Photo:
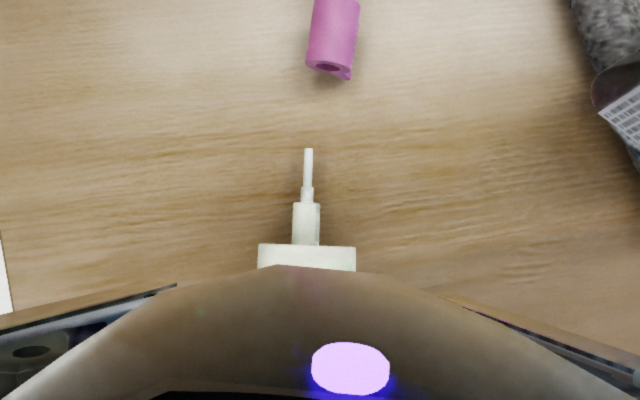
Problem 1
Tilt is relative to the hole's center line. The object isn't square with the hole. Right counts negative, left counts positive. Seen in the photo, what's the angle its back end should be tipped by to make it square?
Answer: 6.2°
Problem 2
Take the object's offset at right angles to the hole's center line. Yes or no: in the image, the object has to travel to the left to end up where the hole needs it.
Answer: No
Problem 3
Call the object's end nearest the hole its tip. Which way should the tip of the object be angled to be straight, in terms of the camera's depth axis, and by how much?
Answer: Toward the camera, 15.1°
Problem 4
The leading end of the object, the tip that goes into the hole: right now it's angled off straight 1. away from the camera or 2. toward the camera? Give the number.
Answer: 1
